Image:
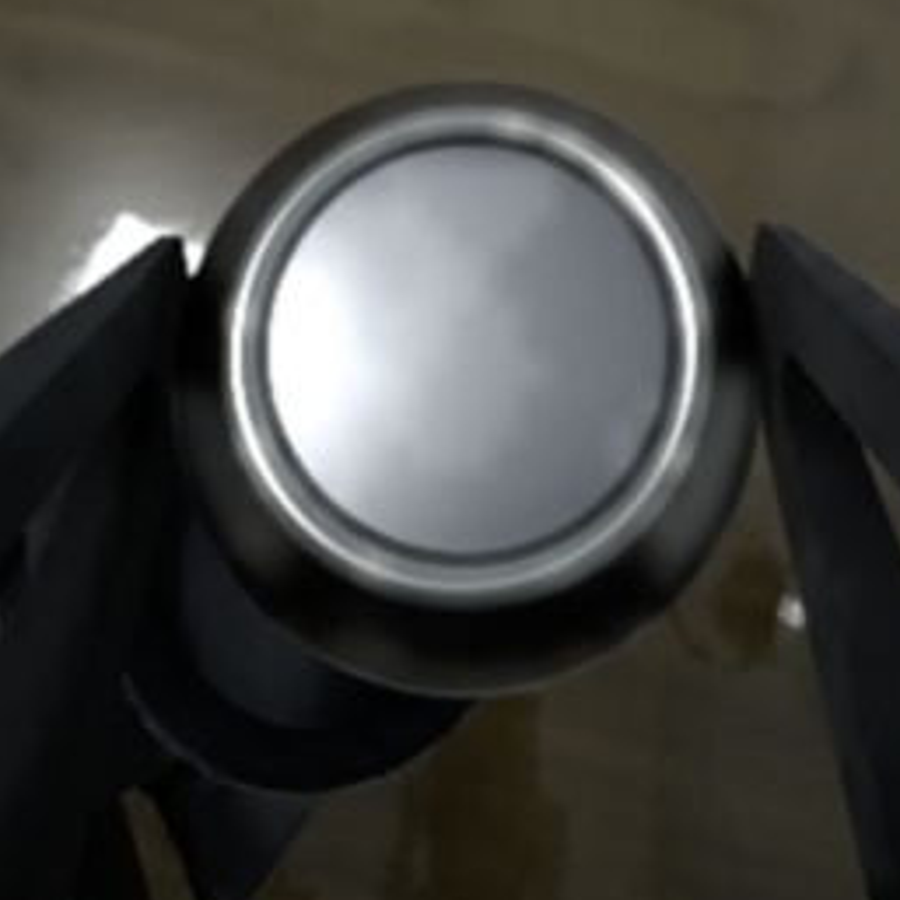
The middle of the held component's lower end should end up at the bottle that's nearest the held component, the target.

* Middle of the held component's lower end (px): (469, 354)
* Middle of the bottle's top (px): (317, 520)
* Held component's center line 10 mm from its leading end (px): (468, 333)
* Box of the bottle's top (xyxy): [91, 294, 539, 795]
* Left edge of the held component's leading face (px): (184, 353)
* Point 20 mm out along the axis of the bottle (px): (291, 523)

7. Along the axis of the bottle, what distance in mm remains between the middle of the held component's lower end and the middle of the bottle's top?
Unclear from nearly end-on: roughly 20 to 36 mm. A look from the side would help.
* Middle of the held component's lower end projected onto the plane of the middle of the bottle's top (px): (471, 383)

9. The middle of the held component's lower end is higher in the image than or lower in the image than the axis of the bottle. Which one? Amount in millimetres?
17.2 mm higher

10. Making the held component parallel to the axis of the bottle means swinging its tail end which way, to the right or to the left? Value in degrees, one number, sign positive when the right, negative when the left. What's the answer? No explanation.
-0.4

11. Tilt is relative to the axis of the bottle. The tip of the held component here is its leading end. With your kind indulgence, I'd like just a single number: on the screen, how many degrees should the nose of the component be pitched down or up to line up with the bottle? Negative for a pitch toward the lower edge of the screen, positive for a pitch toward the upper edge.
+4.5°

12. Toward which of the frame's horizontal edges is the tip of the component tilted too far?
Toward the bottom edge

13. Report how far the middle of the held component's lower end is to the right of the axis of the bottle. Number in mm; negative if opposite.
20.3
